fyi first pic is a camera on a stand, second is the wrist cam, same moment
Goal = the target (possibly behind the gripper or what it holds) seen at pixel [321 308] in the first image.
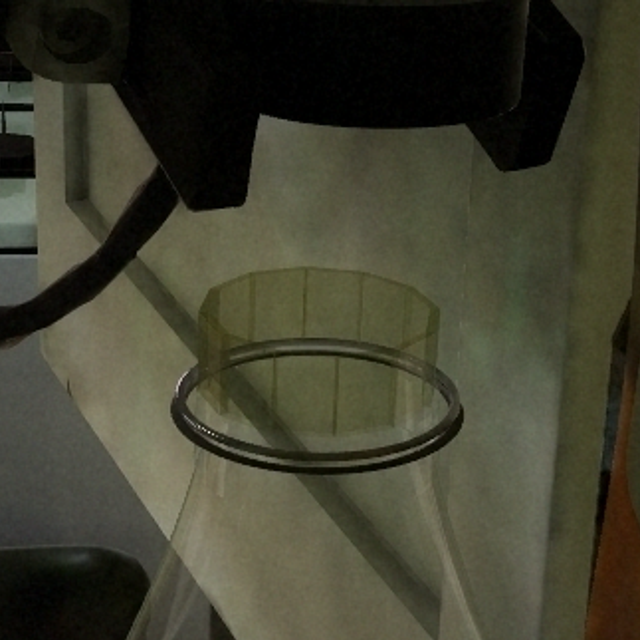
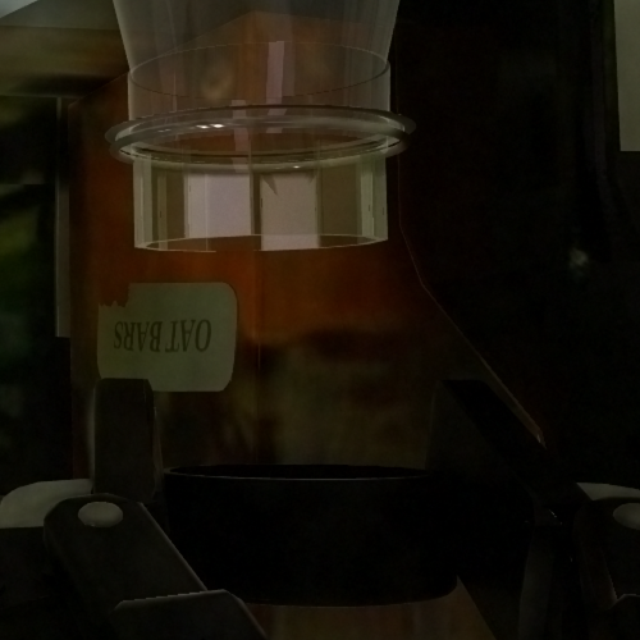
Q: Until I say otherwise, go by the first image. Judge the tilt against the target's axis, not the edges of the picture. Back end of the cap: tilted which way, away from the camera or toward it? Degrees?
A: Away from the camera, 3°
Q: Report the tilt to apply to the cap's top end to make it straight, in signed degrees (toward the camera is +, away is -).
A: +3°
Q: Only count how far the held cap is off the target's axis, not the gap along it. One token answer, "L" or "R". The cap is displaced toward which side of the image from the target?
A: R
